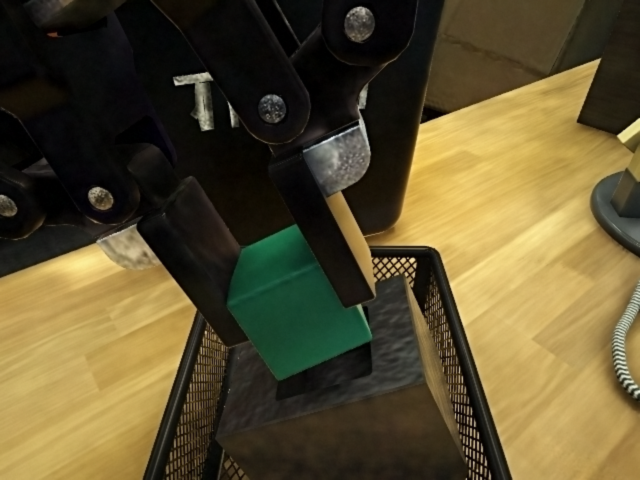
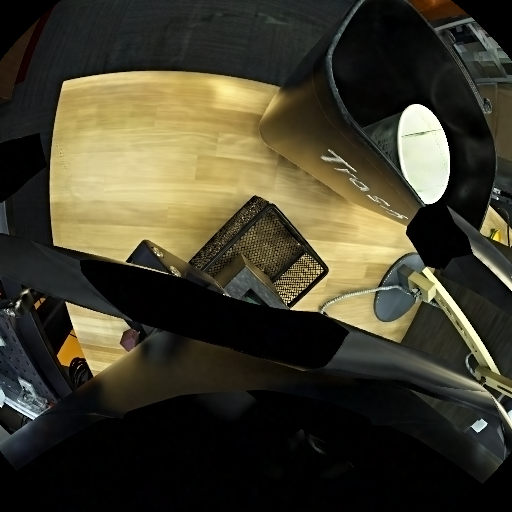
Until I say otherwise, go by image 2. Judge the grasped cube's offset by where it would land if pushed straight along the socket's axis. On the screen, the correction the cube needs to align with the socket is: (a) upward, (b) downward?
(a) upward

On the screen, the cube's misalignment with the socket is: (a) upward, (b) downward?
(b) downward

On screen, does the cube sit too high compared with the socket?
No

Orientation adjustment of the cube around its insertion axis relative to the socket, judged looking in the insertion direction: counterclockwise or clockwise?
clockwise
